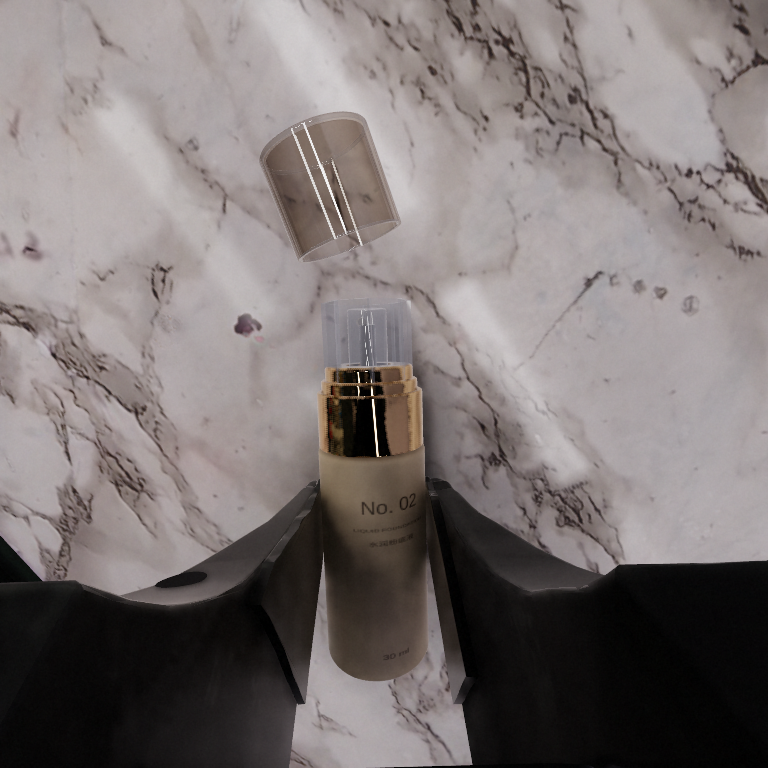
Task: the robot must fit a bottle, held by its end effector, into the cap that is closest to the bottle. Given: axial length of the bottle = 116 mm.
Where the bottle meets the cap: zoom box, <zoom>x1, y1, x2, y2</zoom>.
<zoom>160, 140, 590, 570</zoom>
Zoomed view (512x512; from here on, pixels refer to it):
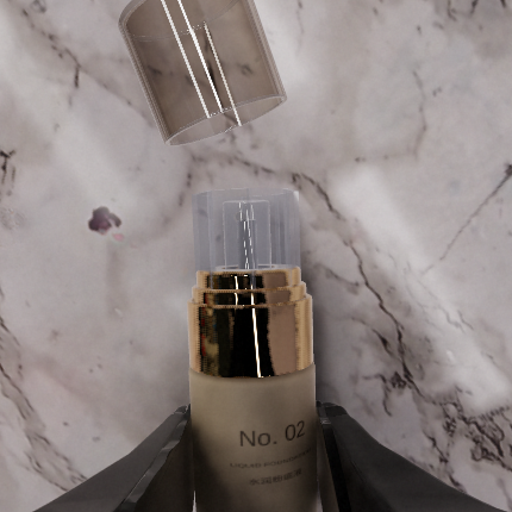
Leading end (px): [245, 192]
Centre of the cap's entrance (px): [226, 122]
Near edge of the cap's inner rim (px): [222, 113]
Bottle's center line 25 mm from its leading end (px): [248, 287]
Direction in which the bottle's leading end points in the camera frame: [-0.03, -0.99, -0.11]
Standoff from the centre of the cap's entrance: 18 mm
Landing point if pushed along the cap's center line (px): [220, 125]
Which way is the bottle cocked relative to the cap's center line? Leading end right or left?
Right
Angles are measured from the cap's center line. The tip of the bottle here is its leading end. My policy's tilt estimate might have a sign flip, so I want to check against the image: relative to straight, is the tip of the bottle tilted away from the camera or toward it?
The tip is tilted away from the camera.
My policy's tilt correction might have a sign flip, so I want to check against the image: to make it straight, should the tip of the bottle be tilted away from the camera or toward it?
The tip should be tilted toward the camera.
